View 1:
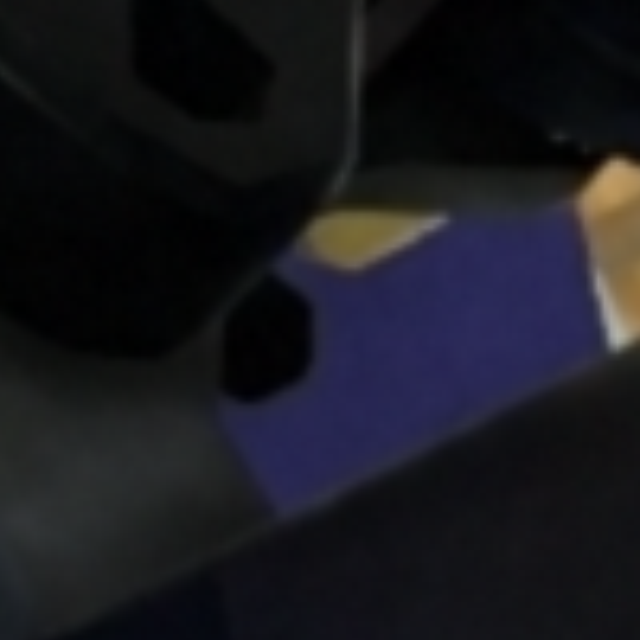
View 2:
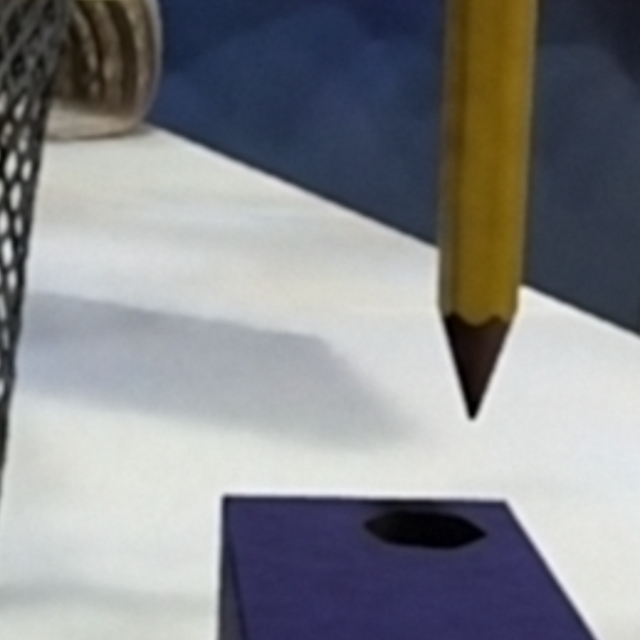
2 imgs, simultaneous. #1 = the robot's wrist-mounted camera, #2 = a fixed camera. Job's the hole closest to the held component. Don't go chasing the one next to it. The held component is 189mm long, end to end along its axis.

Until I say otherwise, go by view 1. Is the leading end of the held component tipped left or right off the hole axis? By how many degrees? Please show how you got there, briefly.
Leading end at [298, 253]
10 mm back along its center line: [342, 225]
If it were straight, that would be at [339, 222]
The difference has a component of 3.4 px right
At about 11.38 px/mm, that's 3.4 / 11.38 = 0.3 mm
Its back end leans asin(0.3 / 10) = 2° that way, so its leading end points left
Answer: left, 2°
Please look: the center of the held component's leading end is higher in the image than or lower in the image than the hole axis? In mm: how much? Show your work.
Leading end at [298, 253], hole at [248, 332]
Gap along the axis ≈ 12.1 mm
Pushed straight in, it lands at [250, 288]
Its miss has a component of 43.9 px up in the image
Scale that way ≈ 10.91 px/mm
Offset = 43.9 / 10.91 = 4.0 mm
Answer: higher, 4.0 mm
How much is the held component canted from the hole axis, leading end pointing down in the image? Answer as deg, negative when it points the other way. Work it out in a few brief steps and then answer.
Leading end at [298, 253]
10 mm back along its center line: [342, 225]
If it were straight, that would be at [339, 222]
The difference has a component of 2.9 px down in the image
At about 11.43 px/mm, that's 2.9 / 11.43 = 0.3 mm
Its back end leans asin(0.3 / 10) = 2° that way, so its leading end points up in the image
Answer: -2
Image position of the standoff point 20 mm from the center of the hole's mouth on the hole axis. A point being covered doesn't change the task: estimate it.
[328, 275]
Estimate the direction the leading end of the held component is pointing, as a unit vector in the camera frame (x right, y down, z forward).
[-0.50, 0.29, 0.82]
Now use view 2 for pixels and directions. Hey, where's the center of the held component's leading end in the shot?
[472, 420]
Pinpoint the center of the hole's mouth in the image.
[424, 529]
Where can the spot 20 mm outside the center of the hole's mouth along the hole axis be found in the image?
[437, 340]
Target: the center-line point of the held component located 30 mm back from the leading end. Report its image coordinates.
[486, 119]
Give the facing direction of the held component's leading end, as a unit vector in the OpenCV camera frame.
[-0.08, 0.94, 0.34]
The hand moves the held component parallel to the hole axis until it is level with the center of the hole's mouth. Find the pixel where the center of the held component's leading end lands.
[463, 533]
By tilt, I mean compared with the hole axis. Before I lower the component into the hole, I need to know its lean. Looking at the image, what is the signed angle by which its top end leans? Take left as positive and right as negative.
2°
